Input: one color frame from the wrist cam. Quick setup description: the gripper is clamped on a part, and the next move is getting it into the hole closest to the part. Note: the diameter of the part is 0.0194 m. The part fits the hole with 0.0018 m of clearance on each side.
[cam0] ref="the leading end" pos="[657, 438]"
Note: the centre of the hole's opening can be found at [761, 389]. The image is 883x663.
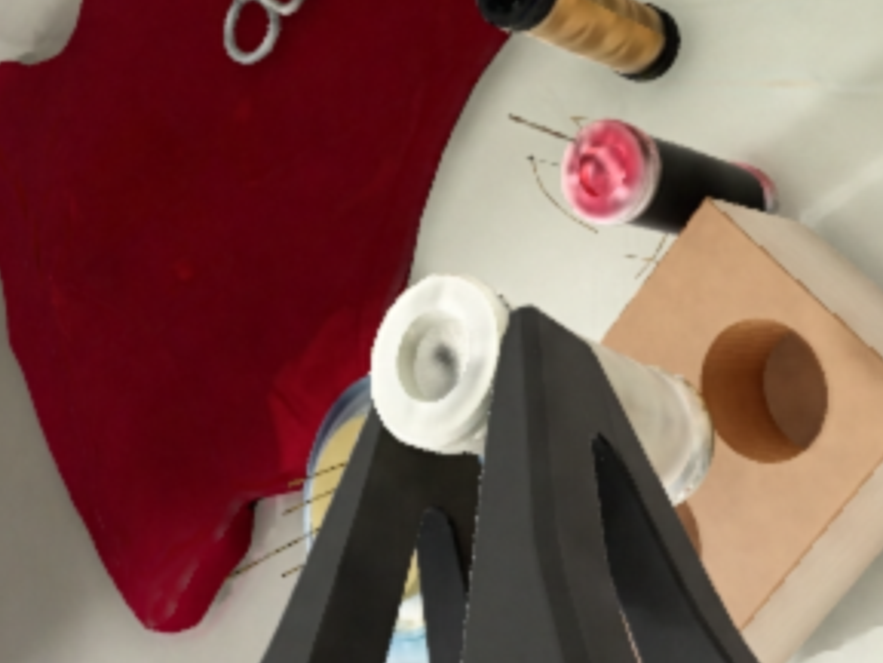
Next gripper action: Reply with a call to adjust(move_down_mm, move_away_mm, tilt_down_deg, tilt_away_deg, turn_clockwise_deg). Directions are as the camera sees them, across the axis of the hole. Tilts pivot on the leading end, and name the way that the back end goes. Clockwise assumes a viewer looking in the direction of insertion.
adjust(-6.6, -6.2, 11, 5, 0)
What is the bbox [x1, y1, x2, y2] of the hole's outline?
[700, 317, 828, 463]
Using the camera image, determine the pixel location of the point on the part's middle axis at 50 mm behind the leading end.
[467, 367]
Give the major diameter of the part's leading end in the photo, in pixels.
137 px
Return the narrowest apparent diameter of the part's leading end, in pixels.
116 px
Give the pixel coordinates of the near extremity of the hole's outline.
[827, 385]
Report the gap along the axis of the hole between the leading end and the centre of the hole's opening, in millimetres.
25.2 mm
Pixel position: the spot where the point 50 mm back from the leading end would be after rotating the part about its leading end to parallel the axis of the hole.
[438, 454]
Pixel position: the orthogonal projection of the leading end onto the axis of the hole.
[688, 389]
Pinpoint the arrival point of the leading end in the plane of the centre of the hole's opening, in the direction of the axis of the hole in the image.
[733, 432]
